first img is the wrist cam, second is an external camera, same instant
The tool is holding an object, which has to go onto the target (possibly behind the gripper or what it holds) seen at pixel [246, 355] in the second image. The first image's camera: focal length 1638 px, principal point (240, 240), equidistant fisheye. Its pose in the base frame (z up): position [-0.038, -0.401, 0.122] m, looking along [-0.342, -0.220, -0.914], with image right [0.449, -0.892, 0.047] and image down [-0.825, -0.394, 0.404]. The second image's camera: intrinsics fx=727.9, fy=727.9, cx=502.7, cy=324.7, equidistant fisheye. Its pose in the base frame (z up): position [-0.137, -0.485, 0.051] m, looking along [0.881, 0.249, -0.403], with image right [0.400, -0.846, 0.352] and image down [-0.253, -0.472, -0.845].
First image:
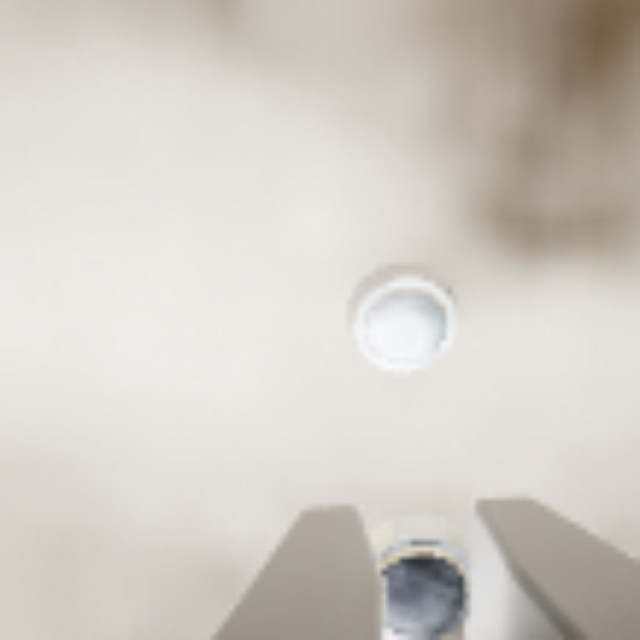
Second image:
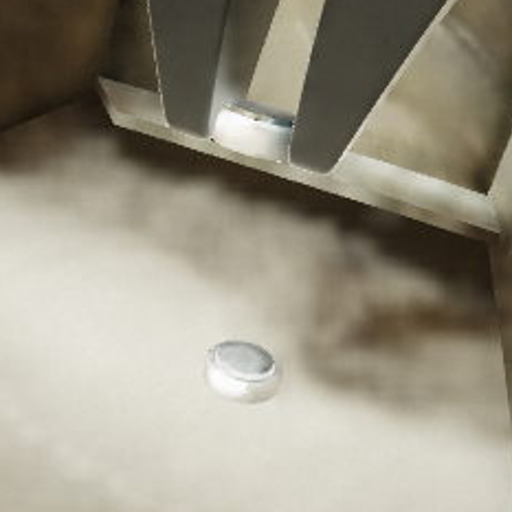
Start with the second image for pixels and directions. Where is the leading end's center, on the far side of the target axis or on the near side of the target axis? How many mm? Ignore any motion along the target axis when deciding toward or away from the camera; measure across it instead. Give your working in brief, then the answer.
The second image: leading end at (256, 147), target at (246, 355)
The first image: leading end at (412, 568), target at (406, 329)
Let g be the gap along the axis, d the offset away from the second image's camera, and s the offset to the right in the second image
s ≈ -3.8 mm
In the second image it looks 18.0 mm out along the axis: 0.85 g + 0.53 d + 0.01 s = 18.0
In the first image it looks 15.7 mm out along the axis: 0.47 g - 0.88 d + 0.09 s = 15.7
Solving: g = 24.4 mm, d = -5.2 mm
Final answer: near side, 5.2 mm
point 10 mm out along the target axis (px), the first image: (425, 390)
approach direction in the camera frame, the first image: [-0.05, -0.40, 0.91]
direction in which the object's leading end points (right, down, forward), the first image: [-0.03, -0.33, 0.94]
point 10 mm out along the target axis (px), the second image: (264, 275)
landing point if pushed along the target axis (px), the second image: (207, 373)
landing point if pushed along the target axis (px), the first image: (370, 392)
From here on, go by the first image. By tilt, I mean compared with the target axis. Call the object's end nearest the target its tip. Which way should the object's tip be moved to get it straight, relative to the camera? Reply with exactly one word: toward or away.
toward
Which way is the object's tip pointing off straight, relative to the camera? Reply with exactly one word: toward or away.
away
